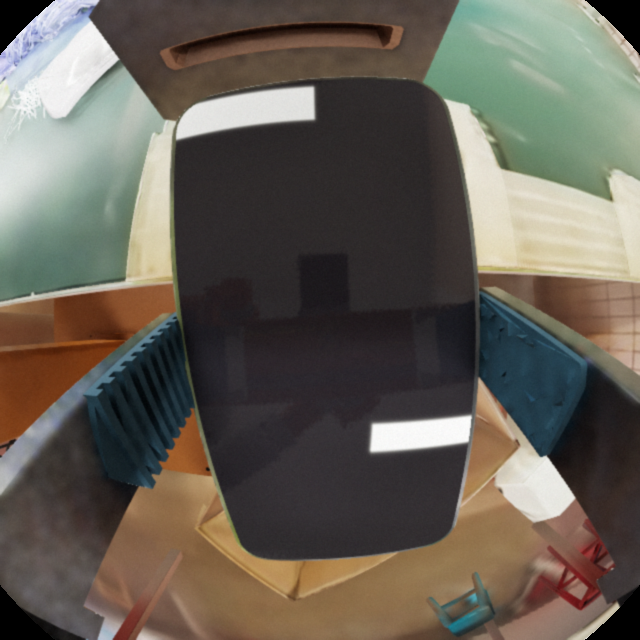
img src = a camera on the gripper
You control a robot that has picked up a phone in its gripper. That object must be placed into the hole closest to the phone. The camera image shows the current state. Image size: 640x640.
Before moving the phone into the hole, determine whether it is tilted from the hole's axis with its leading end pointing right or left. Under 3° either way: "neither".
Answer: neither
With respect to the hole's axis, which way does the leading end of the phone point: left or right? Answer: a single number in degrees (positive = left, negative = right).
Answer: +1
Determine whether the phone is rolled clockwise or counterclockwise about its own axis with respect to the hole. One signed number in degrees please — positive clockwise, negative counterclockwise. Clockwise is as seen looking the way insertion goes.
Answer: -2
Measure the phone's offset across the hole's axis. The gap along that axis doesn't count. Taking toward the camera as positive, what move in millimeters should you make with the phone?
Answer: -1.0 mm
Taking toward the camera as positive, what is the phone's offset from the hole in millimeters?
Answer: 1.0 mm
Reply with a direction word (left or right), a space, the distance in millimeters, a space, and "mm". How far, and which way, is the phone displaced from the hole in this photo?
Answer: right 8.5 mm
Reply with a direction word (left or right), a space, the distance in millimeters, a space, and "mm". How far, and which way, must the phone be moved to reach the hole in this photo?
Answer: left 8.5 mm
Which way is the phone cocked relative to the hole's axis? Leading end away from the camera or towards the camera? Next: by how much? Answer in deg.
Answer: Towards, 7°
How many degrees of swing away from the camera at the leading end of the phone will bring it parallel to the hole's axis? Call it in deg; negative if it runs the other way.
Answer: +7
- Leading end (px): [307, 86]
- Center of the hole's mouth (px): [279, 36]
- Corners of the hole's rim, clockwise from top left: [168, 49], [393, 26], [388, 48], [178, 68]
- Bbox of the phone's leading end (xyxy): [196, 74, 420, 111]
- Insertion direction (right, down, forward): [-0.07, -1.00, 0.01]
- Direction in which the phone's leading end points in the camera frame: [-0.09, -0.99, -0.12]
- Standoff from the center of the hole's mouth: 32.7 mm
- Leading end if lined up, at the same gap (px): [279, 90]
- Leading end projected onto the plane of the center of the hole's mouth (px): [303, 33]
